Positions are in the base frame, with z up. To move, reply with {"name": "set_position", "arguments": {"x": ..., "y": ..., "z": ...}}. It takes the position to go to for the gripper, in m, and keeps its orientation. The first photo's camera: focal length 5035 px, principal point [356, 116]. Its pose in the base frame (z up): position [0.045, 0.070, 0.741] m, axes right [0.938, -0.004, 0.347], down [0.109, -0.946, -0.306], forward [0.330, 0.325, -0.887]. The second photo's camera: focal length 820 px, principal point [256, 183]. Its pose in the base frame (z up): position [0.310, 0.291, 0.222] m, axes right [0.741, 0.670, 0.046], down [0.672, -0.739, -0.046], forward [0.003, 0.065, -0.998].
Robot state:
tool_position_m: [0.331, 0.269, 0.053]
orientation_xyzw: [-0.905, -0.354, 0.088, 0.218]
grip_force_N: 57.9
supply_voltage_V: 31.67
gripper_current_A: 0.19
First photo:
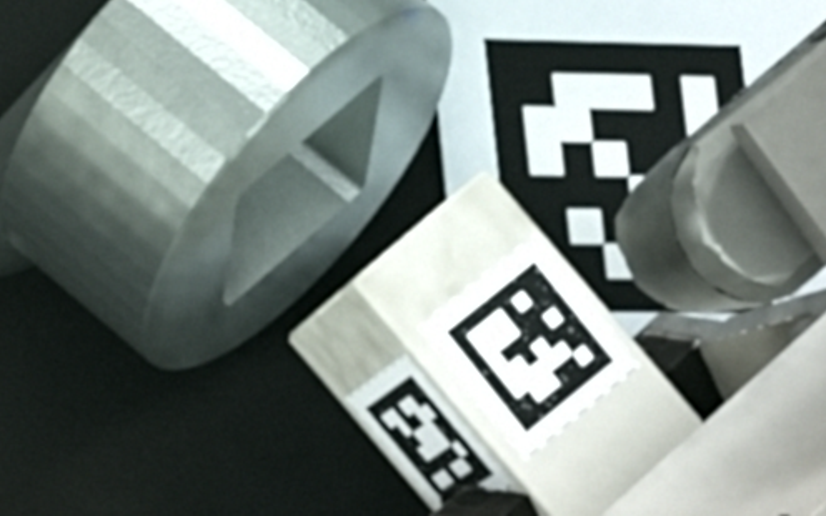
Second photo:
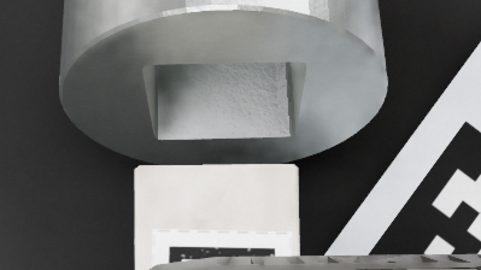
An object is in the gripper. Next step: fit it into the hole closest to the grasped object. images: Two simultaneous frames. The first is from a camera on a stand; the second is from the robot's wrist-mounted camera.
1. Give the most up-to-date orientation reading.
[-0.905, -0.354, 0.088, 0.218]
